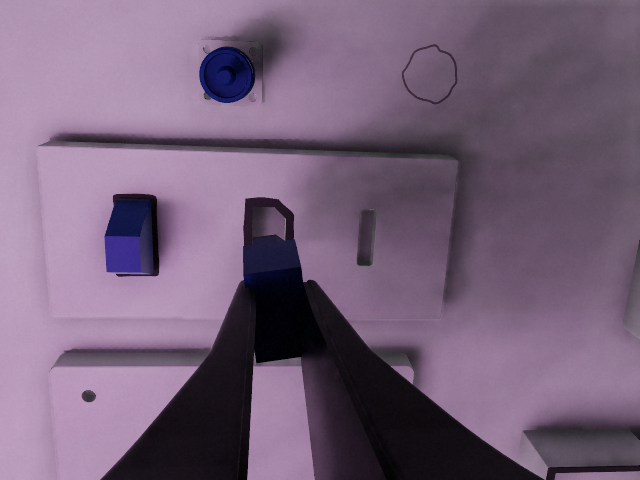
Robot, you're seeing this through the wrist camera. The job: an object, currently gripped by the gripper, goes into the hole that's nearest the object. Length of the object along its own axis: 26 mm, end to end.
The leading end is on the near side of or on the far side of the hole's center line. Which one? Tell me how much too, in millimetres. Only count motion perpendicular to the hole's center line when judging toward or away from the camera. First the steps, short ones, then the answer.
Leading end at [272, 266], hole at [268, 237]
Gap along the axis ≈ 24.7 mm
Pushed straight in, it lands at [270, 238]
Its miss has a component of 0.3 px to the far side
Scale that way ≈ 3.33 px/mm
Offset = 0.3 / 3.33 = 0.1 mm
Answer: far side, 0.1 mm

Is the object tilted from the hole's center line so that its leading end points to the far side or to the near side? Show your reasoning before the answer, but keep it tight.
Leading end at [272, 266]
20 mm back along its center line: [276, 302]
If it were straight, that would be at [273, 296]
The difference has a component of 6.2 px to the far side
At about 4.27 px/mm, that's 6.2 / 4.27 = 1.5 mm
Its rear end leans asin(1.5 / 20) = 4° that way, so its leading end points to the near side
Answer: near side

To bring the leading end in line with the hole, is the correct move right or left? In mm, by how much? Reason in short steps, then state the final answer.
Leading end at [272, 266], hole at [268, 237]
Gap along the axis ≈ 24.7 mm
Pushed straight in, it lands at [270, 238]
Its miss has a component of 1.8 px right
Scale that way ≈ 3.49 px/mm
Offset = 1.8 / 3.49 = 0.5 mm
Answer: left, 0.5 mm

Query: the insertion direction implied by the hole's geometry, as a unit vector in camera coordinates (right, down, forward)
[-0.09, -0.29, 0.95]

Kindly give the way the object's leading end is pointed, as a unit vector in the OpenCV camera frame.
[-0.12, -0.35, 0.93]

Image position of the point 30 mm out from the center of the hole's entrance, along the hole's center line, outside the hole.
[270, 273]
